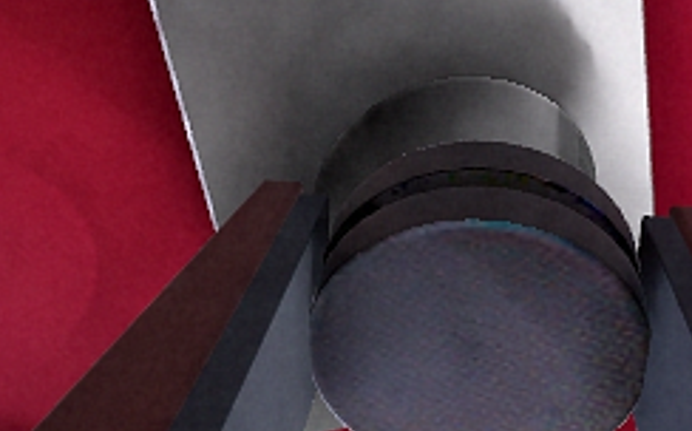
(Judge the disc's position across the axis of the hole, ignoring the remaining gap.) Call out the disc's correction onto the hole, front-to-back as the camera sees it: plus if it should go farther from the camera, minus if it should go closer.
+0.7 mm

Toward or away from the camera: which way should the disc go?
Away from the camera

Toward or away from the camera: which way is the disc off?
Toward the camera

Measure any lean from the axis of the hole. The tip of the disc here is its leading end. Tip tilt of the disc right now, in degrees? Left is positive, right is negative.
-12°

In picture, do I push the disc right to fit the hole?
No
